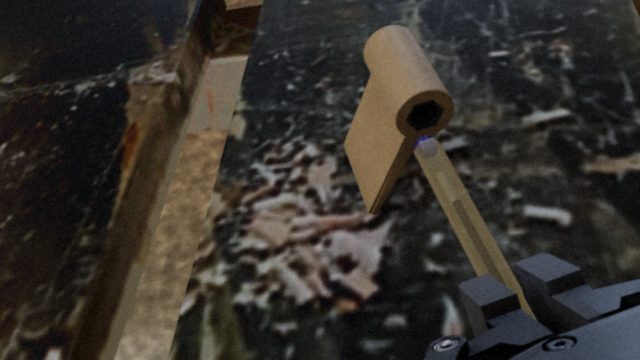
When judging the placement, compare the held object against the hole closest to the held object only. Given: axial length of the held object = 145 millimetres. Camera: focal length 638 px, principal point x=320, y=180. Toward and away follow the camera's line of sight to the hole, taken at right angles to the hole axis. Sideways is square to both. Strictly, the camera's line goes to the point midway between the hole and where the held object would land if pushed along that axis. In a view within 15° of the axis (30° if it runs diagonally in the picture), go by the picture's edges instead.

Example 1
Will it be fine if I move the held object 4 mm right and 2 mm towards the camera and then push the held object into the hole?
No. Swing the held object's back end 8 deg towards the camera, pivoting on its leading end. Then make that move, and guide it straight in.
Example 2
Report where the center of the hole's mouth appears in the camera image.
x=425, y=115
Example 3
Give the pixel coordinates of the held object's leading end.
x=423, y=141
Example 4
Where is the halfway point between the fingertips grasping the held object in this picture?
x=511, y=303
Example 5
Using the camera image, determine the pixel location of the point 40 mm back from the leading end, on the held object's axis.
x=487, y=260
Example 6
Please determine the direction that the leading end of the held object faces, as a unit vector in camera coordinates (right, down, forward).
[-0.28, -0.75, 0.60]
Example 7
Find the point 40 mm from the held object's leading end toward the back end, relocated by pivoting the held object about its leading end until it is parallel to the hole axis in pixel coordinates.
x=479, y=251
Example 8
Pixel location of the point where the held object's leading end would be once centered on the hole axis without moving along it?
x=433, y=130
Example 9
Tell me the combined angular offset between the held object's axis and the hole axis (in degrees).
8 deg
